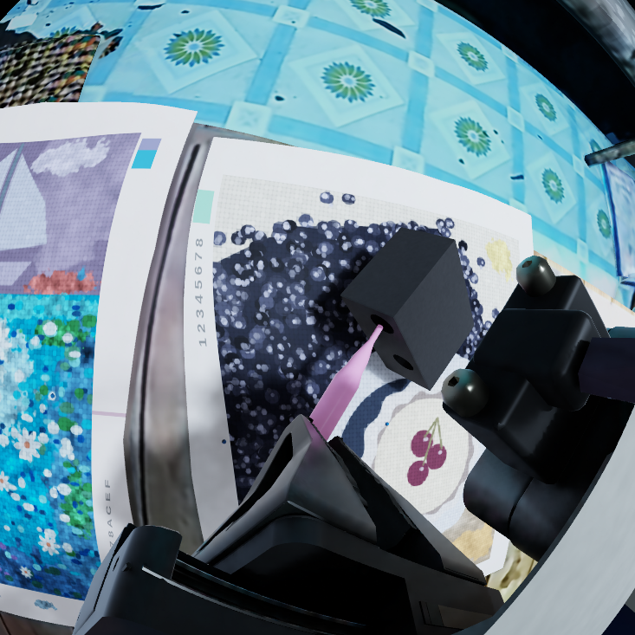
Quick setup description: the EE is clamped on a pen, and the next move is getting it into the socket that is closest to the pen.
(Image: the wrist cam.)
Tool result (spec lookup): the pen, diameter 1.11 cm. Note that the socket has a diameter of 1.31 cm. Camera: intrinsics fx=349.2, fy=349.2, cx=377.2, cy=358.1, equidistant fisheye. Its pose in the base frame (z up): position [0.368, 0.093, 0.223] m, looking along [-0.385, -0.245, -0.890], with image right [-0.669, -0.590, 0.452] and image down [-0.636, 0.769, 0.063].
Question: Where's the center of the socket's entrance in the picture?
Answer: [382, 324]
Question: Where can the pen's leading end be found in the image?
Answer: [380, 326]
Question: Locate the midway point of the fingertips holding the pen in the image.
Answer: [313, 437]
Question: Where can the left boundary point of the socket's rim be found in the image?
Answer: [370, 315]
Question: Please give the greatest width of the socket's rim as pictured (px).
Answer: 29 px
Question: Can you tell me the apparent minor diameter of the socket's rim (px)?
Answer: 9 px
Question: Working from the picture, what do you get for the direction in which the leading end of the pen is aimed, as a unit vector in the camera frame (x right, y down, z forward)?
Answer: [0.47, -0.80, 0.37]
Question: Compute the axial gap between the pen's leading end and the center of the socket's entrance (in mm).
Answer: 1.3 mm
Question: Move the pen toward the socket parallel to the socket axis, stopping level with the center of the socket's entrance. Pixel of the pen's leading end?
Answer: [382, 324]
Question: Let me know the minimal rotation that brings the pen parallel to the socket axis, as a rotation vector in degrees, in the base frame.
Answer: [-10, 0, -3]
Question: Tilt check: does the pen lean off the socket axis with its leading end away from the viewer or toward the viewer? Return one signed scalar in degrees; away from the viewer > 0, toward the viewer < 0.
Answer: 8
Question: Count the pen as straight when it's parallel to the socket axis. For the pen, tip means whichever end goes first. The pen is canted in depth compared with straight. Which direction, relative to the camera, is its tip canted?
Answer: Away from the camera
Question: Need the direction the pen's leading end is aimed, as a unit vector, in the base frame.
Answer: [0.05, -0.98, -0.17]
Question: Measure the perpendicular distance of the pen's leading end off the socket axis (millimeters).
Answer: 0.1 mm
